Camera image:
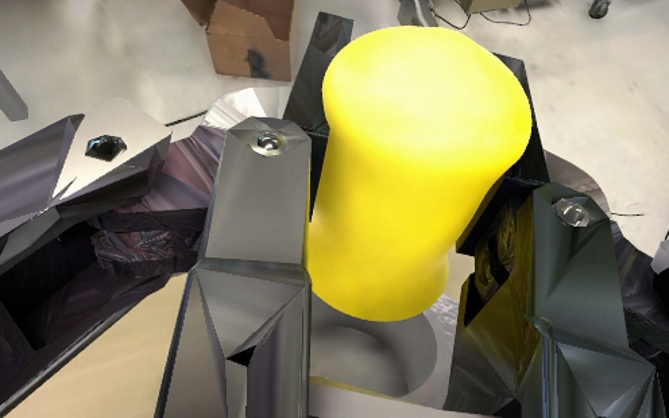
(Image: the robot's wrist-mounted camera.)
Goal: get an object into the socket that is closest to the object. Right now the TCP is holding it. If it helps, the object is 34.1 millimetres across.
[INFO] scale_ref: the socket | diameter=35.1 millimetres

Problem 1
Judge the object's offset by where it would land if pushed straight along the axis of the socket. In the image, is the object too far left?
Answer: Yes

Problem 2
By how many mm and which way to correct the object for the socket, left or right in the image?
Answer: 6.5 mm right

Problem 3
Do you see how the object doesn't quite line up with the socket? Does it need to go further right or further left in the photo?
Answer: It needs to go further right.

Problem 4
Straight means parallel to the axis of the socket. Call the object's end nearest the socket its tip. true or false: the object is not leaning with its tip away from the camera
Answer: false
